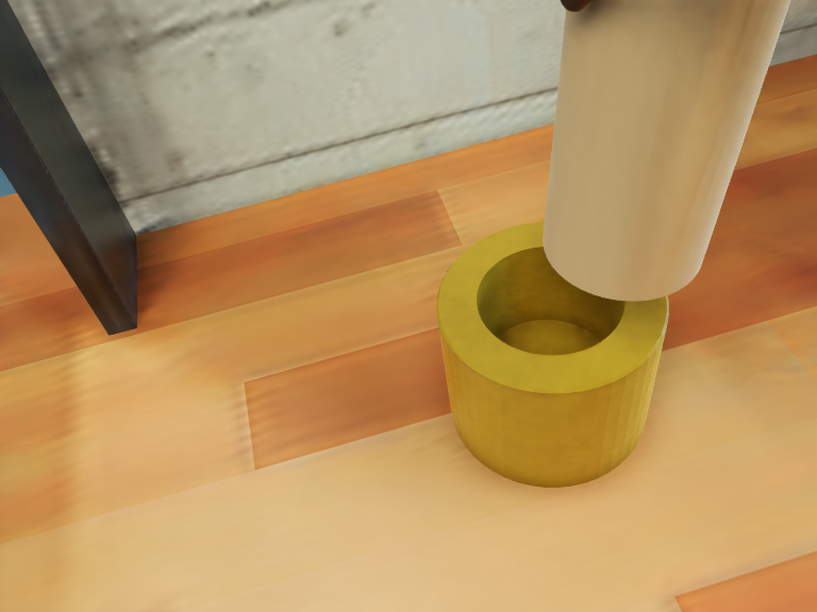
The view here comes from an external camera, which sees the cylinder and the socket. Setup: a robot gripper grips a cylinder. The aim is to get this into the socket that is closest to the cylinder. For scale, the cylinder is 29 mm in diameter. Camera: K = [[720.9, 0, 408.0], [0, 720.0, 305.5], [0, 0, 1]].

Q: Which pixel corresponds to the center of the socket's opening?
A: (549, 297)

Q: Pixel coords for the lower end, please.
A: (621, 244)

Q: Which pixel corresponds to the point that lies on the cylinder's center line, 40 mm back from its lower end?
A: (663, 45)

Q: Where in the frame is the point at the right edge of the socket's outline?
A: (625, 302)

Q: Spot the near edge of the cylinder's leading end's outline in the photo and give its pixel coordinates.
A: (619, 301)

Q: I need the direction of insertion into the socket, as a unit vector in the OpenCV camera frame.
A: [0.12, 0.66, 0.74]

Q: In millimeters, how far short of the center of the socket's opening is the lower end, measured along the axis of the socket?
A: 23.4 mm

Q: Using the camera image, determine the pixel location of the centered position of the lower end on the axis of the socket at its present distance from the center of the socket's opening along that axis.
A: (552, 218)

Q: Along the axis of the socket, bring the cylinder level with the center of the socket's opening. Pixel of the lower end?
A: (610, 324)

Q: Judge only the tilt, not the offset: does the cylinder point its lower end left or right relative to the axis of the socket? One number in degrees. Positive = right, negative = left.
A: -3

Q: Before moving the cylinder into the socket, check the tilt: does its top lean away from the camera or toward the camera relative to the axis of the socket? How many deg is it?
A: Away, 1°

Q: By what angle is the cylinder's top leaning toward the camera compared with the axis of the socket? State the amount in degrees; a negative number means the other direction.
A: -1

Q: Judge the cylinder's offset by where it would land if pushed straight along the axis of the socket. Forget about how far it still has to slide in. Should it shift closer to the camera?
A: No

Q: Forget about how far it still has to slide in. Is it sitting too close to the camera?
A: Yes

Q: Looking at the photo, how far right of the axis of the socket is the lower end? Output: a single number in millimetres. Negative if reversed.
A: 13.3
